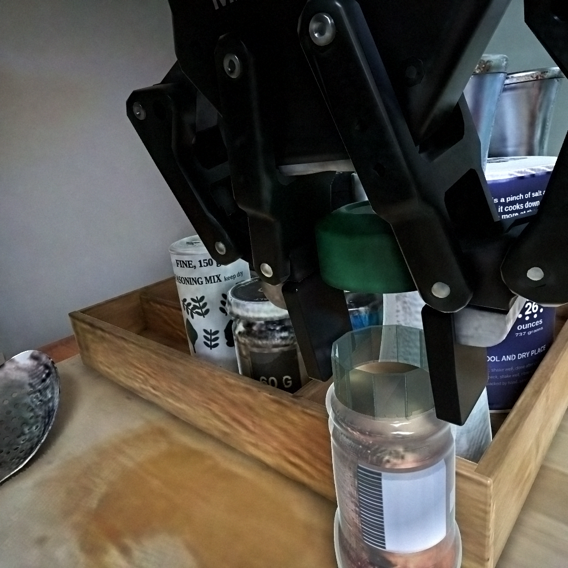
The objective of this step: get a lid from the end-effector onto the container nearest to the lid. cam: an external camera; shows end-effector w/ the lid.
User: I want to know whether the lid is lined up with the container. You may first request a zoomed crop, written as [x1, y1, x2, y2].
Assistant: [290, 200, 500, 410]
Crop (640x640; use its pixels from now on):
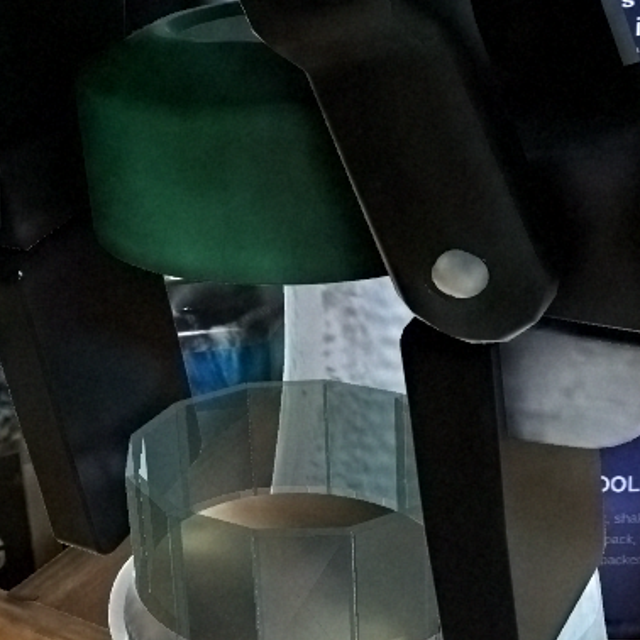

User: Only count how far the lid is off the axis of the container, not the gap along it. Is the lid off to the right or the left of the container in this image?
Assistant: The right

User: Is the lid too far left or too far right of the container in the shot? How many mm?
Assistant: Right, 1.6 mm

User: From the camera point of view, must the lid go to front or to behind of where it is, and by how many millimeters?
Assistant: To front, 2.1 mm

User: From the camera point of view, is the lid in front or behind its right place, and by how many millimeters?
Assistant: Behind, 2.1 mm

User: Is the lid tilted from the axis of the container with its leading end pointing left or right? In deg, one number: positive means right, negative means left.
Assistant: 0
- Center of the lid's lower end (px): [297, 215]
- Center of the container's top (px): [293, 449]
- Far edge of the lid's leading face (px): [294, 160]
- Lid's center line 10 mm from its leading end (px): [293, 115]
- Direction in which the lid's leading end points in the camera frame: [0.12, 0.94, 0.31]
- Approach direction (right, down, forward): [0.12, 0.94, 0.31]
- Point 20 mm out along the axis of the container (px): [283, 265]
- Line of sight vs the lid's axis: 72 degrees
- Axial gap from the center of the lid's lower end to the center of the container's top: 24.3 mm
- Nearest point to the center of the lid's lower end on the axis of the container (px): [281, 222]
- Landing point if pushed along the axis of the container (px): [308, 439]
